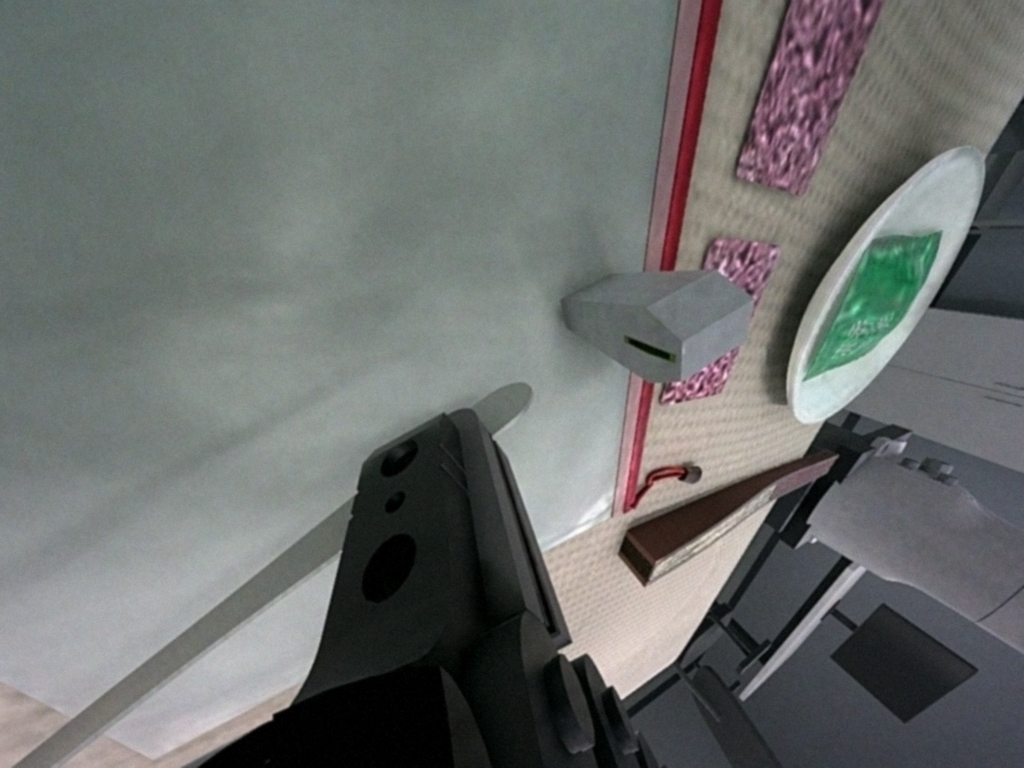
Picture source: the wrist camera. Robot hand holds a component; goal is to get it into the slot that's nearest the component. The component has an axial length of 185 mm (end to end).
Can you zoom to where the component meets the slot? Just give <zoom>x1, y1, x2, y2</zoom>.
<zoom>470, 240, 720, 490</zoom>
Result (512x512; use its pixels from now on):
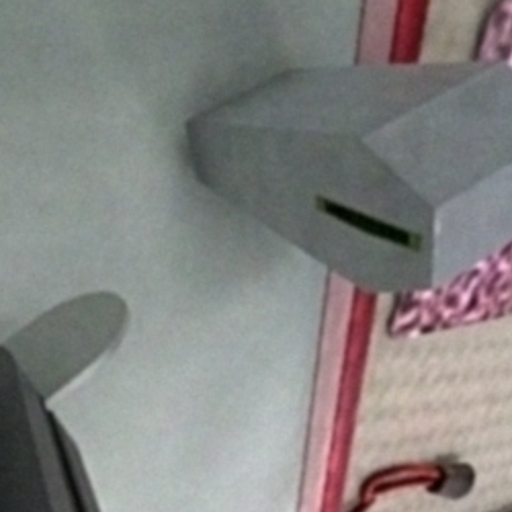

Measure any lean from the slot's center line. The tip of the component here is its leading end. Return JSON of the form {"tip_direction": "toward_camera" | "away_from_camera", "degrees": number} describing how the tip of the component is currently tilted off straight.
{"tip_direction": "toward_camera", "degrees": 3}

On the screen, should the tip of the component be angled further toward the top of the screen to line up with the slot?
No

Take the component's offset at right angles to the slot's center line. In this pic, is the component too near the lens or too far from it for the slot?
Too near

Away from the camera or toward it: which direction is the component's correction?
Away from the camera.
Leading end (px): (122, 300)
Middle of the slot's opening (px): (363, 223)
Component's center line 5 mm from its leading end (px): (87, 327)
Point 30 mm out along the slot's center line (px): (176, 333)
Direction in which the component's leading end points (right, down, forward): [0.79, -0.59, 0.17]
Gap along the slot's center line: 35.1 mm
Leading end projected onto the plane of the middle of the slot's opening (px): (360, 166)
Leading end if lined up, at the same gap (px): (141, 354)
